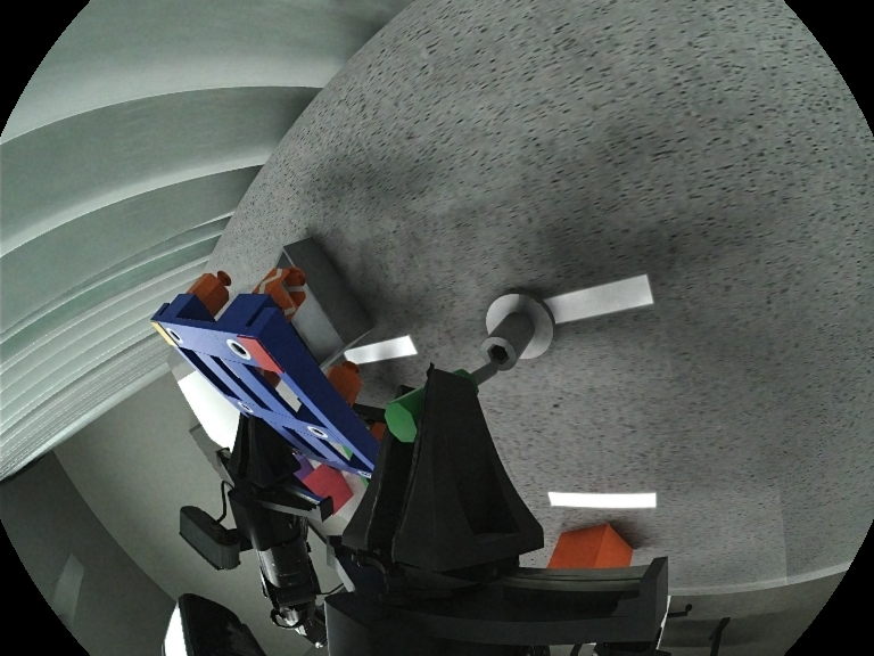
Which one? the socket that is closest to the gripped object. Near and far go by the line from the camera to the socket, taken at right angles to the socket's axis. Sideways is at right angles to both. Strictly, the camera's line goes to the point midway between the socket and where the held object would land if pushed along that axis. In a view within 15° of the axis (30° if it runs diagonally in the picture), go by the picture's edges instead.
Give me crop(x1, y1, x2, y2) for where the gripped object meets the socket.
crop(420, 280, 540, 400)
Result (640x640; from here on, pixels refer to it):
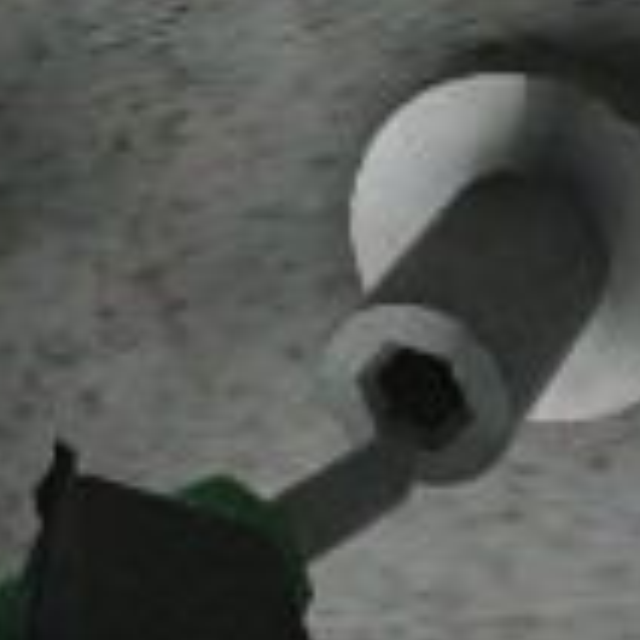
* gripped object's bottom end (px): x=413, y=455
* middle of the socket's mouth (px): x=414, y=397
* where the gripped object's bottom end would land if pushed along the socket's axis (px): x=449, y=407
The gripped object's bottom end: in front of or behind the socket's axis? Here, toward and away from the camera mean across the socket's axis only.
in front
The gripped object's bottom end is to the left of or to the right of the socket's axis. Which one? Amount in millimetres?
3.5 mm right
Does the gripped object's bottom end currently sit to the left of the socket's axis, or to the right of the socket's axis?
right
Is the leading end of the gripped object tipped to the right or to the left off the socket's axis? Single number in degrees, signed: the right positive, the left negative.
12
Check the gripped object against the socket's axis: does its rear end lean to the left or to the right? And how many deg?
12° left
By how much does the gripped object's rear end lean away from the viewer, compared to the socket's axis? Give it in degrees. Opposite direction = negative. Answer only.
-7
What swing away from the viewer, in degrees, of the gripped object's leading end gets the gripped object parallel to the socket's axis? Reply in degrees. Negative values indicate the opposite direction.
-7
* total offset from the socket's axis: 3.9 mm
